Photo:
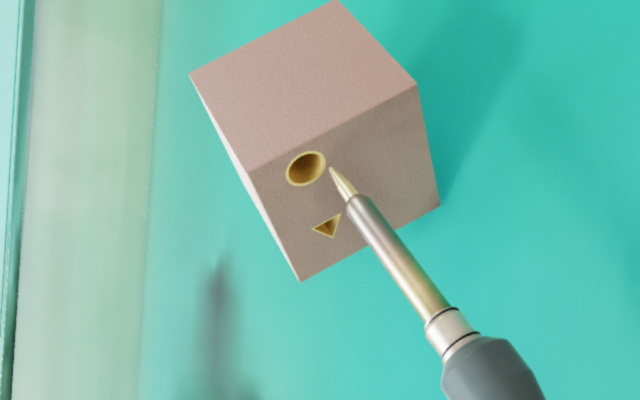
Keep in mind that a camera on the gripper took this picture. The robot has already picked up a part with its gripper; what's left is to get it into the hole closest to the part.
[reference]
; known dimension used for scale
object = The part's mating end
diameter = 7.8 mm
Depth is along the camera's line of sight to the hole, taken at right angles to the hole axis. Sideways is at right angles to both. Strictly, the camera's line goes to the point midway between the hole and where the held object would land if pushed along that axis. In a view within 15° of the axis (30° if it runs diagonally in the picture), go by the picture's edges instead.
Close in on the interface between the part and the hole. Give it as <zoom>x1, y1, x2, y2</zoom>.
<zoom>270, 120, 400, 250</zoom>
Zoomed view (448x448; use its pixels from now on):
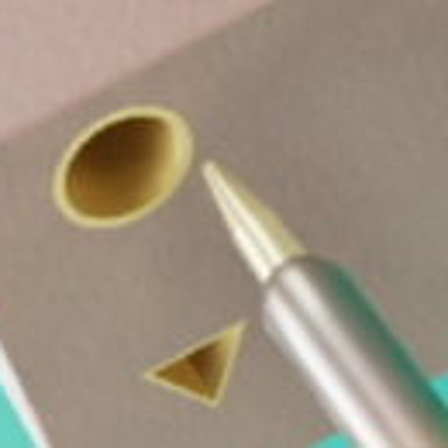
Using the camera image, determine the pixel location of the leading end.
(206,163)
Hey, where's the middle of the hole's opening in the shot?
(123,168)
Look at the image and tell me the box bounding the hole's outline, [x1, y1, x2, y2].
[64, 115, 182, 219]
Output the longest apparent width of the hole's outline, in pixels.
130
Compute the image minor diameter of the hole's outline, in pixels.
89
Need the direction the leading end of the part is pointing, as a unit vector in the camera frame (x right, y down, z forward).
[-0.48, -0.69, 0.55]
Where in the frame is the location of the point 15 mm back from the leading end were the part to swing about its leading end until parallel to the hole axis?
(287,277)
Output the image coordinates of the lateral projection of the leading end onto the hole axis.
(140,193)
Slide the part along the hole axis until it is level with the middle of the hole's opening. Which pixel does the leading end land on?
(189,138)
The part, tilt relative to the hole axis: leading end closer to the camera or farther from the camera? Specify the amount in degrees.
8 deg closer
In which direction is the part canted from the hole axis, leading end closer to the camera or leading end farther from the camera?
closer
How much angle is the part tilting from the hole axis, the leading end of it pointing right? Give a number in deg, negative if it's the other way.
-1
